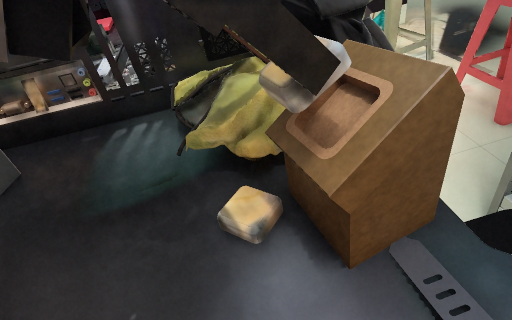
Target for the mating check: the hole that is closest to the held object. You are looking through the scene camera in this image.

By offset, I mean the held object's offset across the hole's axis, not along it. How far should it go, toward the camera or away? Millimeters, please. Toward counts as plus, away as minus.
+2 mm
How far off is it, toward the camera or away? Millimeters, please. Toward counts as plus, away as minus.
-2 mm
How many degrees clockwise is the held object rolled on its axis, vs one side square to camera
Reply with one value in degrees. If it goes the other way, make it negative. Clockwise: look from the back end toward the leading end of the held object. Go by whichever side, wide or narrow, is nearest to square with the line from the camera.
-15
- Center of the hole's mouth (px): [333, 108]
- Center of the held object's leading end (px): [307, 80]
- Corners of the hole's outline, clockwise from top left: [337, 70], [385, 90], [327, 152], [291, 123]
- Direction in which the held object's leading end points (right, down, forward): [0.57, 0.57, 0.59]
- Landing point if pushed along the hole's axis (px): [331, 107]
